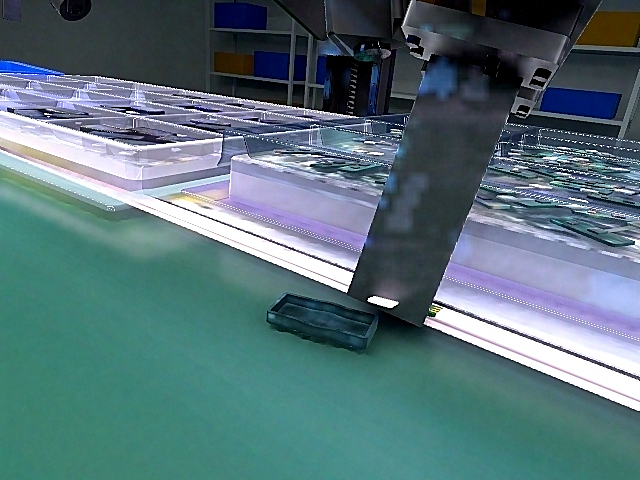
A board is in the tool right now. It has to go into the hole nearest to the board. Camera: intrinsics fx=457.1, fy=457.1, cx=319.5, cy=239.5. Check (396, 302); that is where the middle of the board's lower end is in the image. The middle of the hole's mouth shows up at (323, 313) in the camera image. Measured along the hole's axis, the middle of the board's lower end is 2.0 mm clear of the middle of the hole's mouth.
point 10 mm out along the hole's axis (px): (326, 285)
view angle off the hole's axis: 60°
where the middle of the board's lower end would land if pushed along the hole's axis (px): (395, 307)
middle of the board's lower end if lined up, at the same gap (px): (323, 308)
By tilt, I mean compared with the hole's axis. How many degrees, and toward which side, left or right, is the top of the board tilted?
3 degrees, right
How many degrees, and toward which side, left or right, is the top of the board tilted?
3 degrees, right
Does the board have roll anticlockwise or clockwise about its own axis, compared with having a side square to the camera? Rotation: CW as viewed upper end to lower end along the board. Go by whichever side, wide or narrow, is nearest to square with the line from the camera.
clockwise
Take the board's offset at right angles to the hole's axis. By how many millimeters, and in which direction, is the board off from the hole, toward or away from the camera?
11.0 mm away from the camera
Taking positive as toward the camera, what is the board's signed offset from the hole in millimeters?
-11.0 mm
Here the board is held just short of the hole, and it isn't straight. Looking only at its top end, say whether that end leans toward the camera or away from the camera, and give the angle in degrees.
Away from the camera, 13°
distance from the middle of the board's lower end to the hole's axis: 25.4 mm
